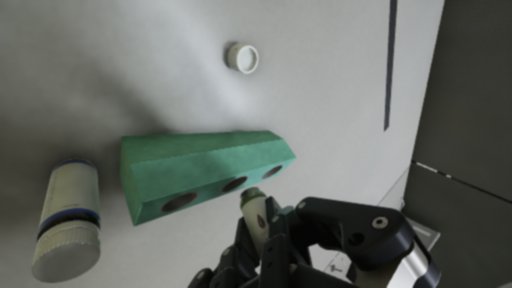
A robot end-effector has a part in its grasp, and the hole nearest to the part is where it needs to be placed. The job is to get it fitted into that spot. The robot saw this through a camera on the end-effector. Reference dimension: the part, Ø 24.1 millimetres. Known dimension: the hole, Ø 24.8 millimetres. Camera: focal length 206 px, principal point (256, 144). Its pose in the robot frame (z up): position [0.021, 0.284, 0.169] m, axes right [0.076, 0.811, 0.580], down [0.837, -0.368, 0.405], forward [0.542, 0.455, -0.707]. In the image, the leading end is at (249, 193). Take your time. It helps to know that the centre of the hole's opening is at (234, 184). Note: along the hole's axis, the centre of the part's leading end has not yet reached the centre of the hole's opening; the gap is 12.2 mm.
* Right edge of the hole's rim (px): (247, 177)
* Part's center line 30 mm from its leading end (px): (263, 225)
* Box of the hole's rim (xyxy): [221, 176, 247, 192]
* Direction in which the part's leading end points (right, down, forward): [-0.38, -0.65, 0.66]
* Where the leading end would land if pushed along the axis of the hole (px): (243, 181)
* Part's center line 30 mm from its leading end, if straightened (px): (267, 226)
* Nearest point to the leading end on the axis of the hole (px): (241, 196)

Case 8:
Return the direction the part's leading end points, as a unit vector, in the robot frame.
[-0.21, 0.23, -0.95]

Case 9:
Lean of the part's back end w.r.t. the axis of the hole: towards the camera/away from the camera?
Towards

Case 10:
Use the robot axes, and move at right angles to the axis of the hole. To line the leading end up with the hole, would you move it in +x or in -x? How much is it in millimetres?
Can't tell exactly from this view: probably between 12.0 mm -x and 0.0 mm. I'd look again from closer, or from another side.

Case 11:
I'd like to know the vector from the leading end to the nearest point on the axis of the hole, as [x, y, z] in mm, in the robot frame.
[-3.4, -8.9, 1.3]

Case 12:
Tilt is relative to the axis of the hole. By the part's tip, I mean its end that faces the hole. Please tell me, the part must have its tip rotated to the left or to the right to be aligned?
To the left.

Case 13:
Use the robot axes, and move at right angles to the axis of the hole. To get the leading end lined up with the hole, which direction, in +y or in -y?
-y

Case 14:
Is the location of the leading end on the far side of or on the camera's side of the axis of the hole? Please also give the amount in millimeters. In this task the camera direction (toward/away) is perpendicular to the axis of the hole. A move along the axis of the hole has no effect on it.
Hard to tell from this view: probably between 1.0 mm to the far side and 15.0 mm to the far side. A closer look or another angle would help.

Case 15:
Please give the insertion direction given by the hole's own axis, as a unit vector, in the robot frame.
[-0.49, 0.06, -0.87]

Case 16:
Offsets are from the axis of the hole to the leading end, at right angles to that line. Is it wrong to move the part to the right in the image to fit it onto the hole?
Yes

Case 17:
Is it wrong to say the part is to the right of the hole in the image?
No
